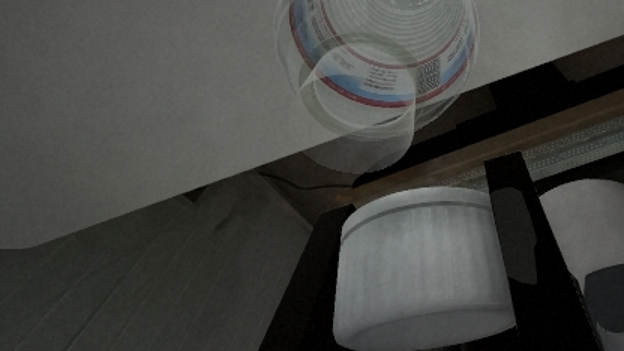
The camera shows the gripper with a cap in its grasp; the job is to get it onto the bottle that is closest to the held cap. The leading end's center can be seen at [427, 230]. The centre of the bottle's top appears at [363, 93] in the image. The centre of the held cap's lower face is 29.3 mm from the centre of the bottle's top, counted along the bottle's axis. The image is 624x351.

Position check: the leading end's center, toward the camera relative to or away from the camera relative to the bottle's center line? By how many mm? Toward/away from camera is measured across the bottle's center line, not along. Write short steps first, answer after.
Leading end at [427, 230], bottle at [363, 93]
Gap along the axis ≈ 29.3 mm
Pushed straight on, it lands at [426, 126]
Its miss has a component of 24.2 px away from the camera
Scale that way ≈ 3.36 px/mm
Offset = 24.2 / 3.36 = 7.2 mm
=> 7.2 mm away
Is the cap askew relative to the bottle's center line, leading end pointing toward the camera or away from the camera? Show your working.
Leading end at [427, 230]
10 mm back along its center line: [433, 297]
If it were straight, that would be at [427, 292]
The difference has a component of 6.3 px away from the camera
At about 3.63 px/mm, that's 6.3 / 3.63 = 1.7 mm
Its back end leans asin(1.7 / 10) = 10° that way, so its leading end points toward the camera
=> toward
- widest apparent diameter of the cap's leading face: 166 px
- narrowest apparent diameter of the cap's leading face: 72 px
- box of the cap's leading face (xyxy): [341, 186, 507, 261]
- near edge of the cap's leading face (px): [445, 186]
